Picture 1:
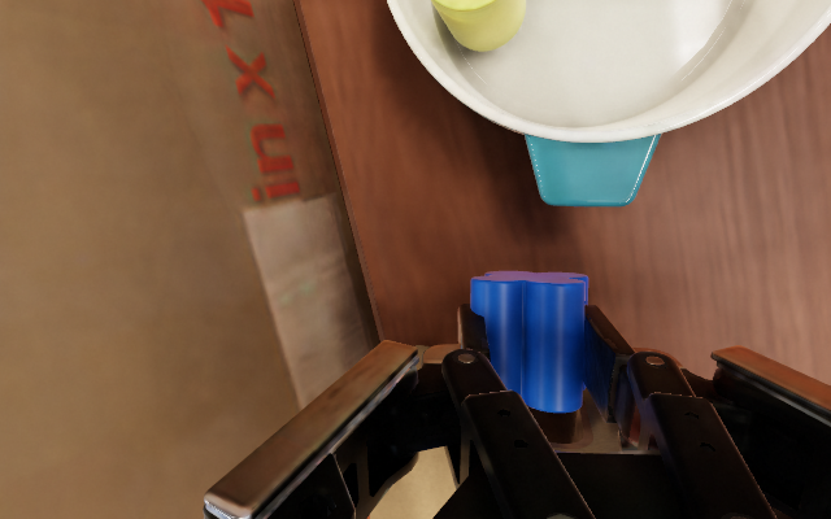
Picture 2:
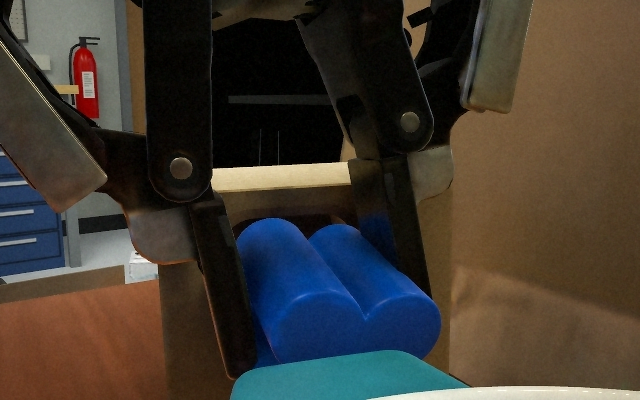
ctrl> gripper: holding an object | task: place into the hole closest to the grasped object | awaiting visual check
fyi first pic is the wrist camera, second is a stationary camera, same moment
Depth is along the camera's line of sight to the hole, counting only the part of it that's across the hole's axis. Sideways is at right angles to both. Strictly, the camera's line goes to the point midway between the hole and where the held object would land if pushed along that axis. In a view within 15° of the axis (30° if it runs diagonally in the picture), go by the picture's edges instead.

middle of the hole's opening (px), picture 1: [526, 409]
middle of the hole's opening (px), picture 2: [289, 280]
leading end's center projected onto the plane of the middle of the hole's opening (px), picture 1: [526, 411]
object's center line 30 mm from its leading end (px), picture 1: [530, 304]
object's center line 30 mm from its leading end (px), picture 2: [335, 345]
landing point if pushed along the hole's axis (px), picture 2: [289, 274]
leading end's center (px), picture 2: [295, 283]
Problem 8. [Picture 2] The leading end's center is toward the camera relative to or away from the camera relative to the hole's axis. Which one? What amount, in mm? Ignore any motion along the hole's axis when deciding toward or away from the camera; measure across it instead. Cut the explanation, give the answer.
toward, 1.4 mm
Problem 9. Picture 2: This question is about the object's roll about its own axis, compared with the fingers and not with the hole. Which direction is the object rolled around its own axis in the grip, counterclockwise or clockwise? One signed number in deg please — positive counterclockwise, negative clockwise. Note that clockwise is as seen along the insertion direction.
-19
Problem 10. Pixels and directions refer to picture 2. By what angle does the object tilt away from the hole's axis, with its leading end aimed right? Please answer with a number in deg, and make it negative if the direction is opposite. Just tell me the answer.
0
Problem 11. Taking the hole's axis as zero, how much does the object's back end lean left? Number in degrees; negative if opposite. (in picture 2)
0
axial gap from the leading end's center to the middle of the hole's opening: 8.0 mm
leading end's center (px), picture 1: [528, 390]
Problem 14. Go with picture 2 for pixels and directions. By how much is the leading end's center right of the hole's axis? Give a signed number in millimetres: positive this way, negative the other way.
1.0
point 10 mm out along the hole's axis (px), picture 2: [296, 292]
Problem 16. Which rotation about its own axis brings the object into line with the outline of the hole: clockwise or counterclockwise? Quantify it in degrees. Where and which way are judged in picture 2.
counterclockwise, 11 deg
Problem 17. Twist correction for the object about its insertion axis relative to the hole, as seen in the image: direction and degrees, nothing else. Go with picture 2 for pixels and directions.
counterclockwise 11°
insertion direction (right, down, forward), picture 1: [-0.05, 0.97, 0.23]
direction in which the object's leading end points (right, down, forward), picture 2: [-0.32, -0.31, 0.90]
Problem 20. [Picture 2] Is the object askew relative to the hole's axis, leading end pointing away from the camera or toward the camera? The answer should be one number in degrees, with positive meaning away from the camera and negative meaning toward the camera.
-10
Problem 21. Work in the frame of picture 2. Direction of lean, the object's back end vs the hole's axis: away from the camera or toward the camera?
away
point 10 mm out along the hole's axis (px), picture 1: [529, 383]
